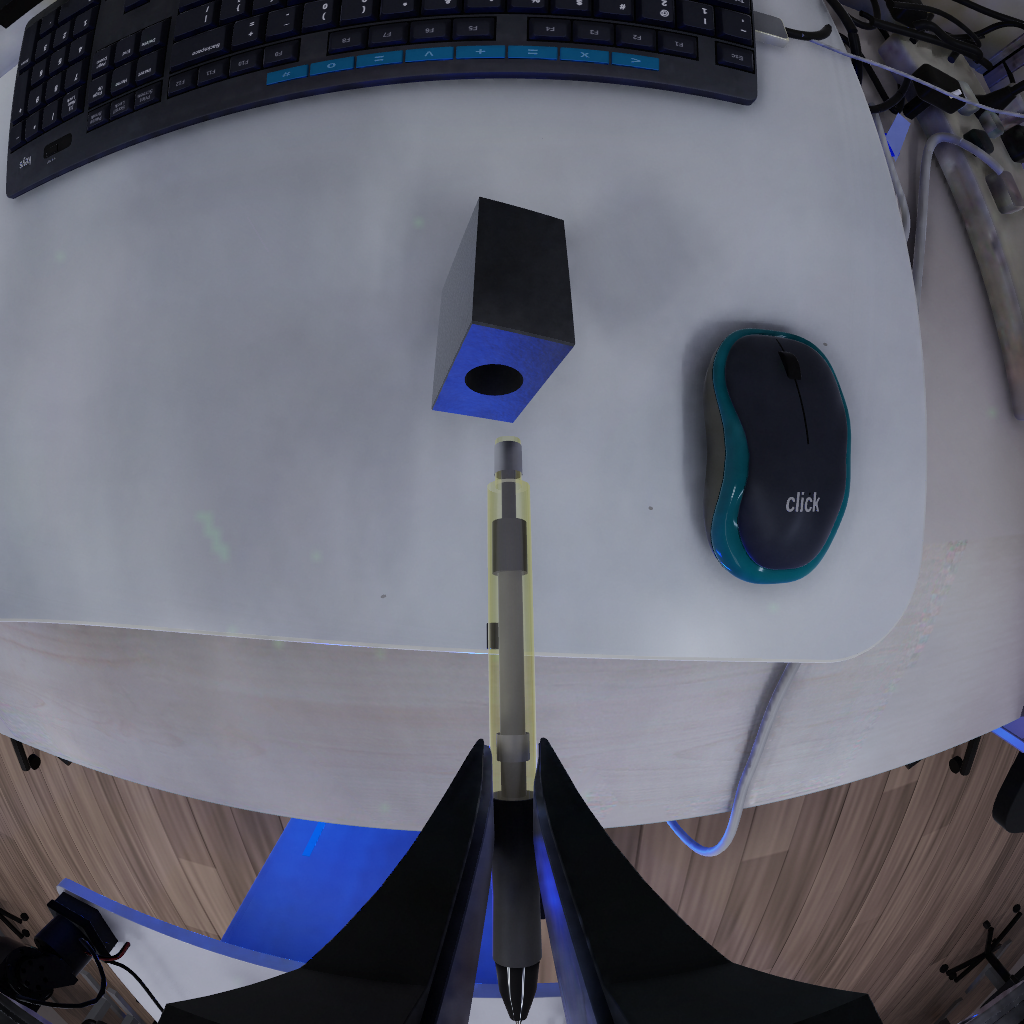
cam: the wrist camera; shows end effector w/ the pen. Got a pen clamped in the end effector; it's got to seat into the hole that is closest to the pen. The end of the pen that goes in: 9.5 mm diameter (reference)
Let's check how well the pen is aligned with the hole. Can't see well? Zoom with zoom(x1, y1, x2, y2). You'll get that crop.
zoom(380, 330, 620, 570)
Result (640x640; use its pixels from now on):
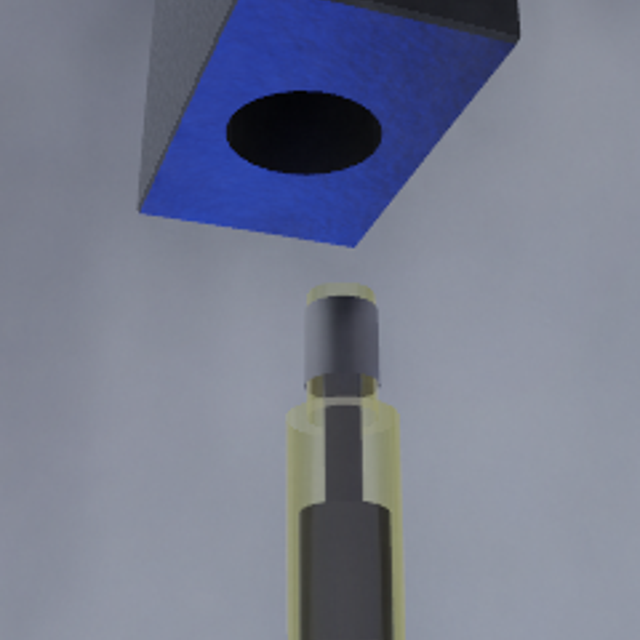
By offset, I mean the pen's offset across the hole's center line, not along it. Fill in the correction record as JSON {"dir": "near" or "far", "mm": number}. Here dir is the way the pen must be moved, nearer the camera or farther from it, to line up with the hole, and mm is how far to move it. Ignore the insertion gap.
{"dir": "near", "mm": 6.5}
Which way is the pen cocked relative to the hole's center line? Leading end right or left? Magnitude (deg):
1 deg left
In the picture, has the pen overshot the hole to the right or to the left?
It has overshot to the right.
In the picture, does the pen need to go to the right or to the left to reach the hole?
It needs to go to the left.
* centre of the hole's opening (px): (303, 134)
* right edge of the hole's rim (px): (382, 135)
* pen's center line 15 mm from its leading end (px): (343, 459)
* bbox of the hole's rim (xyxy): [225, 90, 382, 175]
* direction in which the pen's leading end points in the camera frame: [-0.02, -0.95, 0.31]
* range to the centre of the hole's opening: 11.9 cm
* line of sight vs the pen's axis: 64 deg
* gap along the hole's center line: 12.6 mm
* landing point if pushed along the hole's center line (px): (341, 173)
